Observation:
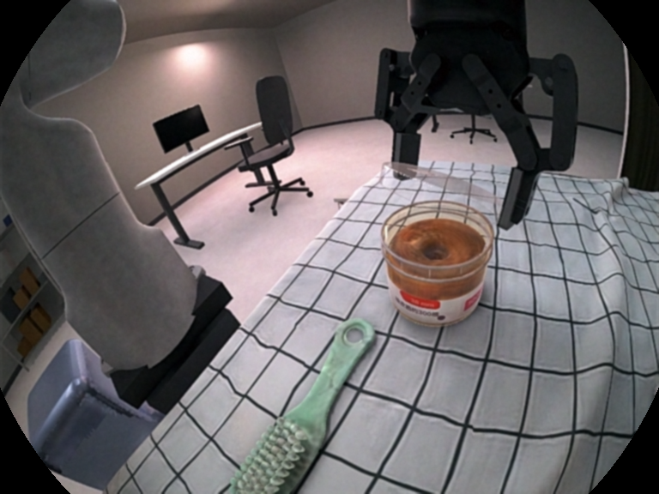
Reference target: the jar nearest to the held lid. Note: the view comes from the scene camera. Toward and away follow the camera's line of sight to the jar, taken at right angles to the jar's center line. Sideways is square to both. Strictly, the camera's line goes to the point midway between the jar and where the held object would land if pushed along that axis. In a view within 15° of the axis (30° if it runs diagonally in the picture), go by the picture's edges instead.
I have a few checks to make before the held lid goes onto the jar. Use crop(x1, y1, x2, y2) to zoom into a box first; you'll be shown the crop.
crop(320, 90, 570, 340)
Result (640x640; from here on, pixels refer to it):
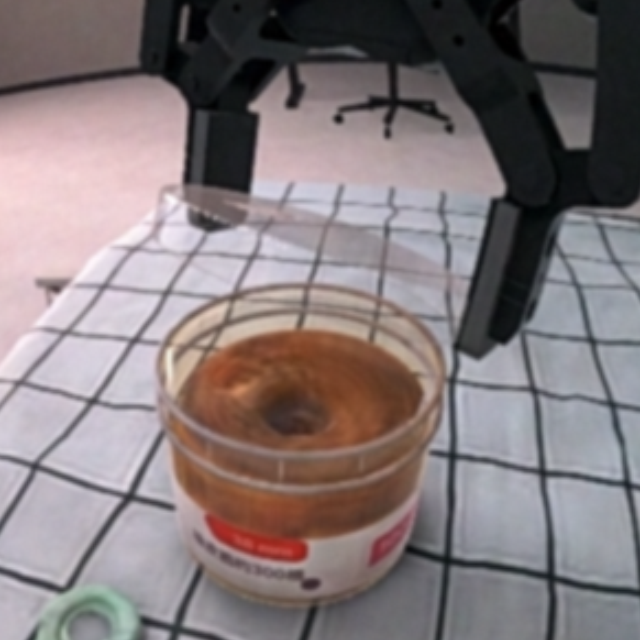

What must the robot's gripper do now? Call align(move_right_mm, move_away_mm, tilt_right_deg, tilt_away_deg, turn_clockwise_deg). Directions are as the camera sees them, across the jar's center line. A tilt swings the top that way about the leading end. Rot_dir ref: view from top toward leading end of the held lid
align(-2.9, -2.4, -19, -16, 0)

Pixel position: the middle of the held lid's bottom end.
(308, 273)

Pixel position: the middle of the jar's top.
(299, 352)

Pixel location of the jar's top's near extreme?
(296, 457)

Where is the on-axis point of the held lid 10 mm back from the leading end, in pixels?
(319, 236)

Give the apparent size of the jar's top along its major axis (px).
294 px

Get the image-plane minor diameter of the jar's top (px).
176 px

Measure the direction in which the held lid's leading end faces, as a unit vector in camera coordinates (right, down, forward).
[-0.15, 0.87, 0.47]

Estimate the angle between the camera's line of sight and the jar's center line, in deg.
56°

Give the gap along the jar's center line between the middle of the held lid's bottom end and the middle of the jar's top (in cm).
2.30 cm

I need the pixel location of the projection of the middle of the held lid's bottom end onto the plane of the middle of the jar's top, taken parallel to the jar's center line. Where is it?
(309, 347)

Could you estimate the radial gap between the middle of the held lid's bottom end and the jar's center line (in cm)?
0.37 cm
